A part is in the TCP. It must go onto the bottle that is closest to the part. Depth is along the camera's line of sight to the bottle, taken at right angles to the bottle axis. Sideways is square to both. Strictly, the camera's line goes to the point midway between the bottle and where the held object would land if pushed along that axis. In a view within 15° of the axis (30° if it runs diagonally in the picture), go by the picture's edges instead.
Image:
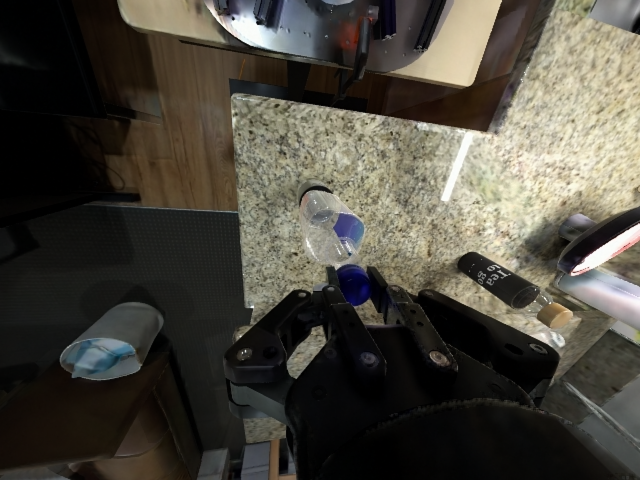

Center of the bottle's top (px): x=347, y=263
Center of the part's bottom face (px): x=349, y=279
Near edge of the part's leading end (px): x=342, y=265
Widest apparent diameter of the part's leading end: 35 px
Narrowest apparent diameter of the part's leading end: 31 px
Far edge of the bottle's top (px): x=352, y=274
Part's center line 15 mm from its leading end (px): x=353, y=289
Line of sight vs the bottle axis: 36°
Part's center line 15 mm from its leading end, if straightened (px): x=355, y=290
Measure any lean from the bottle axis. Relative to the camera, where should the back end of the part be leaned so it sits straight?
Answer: Away from the camera
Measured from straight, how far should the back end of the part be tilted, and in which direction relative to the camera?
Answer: 9°, away from the camera
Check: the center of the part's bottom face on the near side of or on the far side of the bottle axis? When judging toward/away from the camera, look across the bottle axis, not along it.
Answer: Far side
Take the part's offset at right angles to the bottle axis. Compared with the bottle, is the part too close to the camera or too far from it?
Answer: Too far
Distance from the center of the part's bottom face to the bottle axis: 12.9 mm
